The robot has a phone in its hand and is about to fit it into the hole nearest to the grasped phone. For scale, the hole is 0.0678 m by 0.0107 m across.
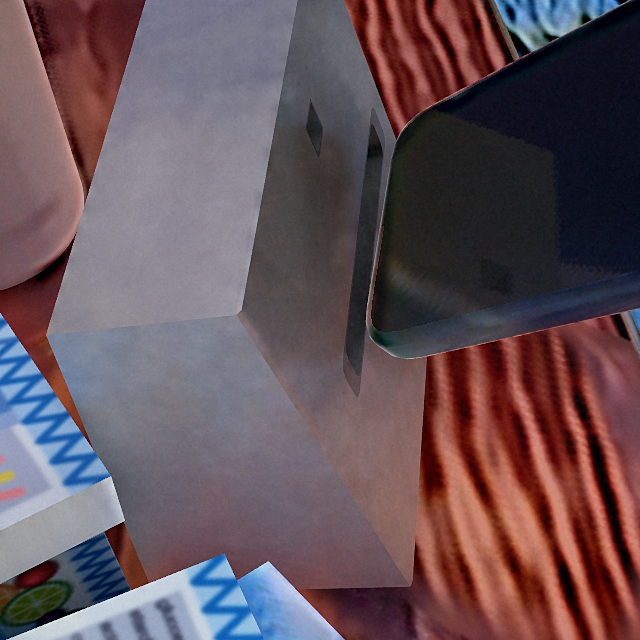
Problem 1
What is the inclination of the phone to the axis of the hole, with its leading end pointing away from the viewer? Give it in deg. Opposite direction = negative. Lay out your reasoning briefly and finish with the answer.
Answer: If it were straight, the phone would be seen about 76° from end-on
It's seen about 54° from end-on
Its rear end leans 76 - 54 = 22° toward the viewer, so its leading end points away from the viewer
So: 22
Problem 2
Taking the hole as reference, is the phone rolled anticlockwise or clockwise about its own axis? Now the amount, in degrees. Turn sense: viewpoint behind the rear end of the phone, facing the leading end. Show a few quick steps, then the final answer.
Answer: Across its leading end, its midline runs from [372, 343] to [402, 146]
Matched to the hole, that would run from [369, 340] to [405, 149]
So it's rolled about 2° anticlockwise
So: anticlockwise, 2°
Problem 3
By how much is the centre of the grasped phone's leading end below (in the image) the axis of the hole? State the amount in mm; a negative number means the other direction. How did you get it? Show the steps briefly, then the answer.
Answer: Leading end at [388, 239], hole at [365, 242]
Gap along the axis ≈ 5.3 mm
Pushed straight in, it lands at [365, 242]
Its miss has a component of 0.2 px toward the bottom of the picture
Scale that way ≈ 4.4 px/mm
Offset = 0.2 / 4.4 = 0.0 mm
So: 0.0
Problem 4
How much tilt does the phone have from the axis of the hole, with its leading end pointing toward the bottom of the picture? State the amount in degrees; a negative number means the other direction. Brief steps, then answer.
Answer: Leading end at [388, 239]
50 mm back along its center line: [579, 163]
If it were straight, that would be at [615, 211]
The difference has a component of 50.1 px toward the top of the picture
At about 4.9 px/mm, that's 50.1 / 4.9 = 10.2 mm
Its rear end leans asin(10.2 / 50) = 12° that way, so its leading end points toward the bottom of the picture
So: 12
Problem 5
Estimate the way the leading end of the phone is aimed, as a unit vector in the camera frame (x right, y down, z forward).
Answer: [-0.72, 0.25, 0.65]
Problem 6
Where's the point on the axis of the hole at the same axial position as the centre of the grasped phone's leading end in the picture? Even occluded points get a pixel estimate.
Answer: [388, 239]
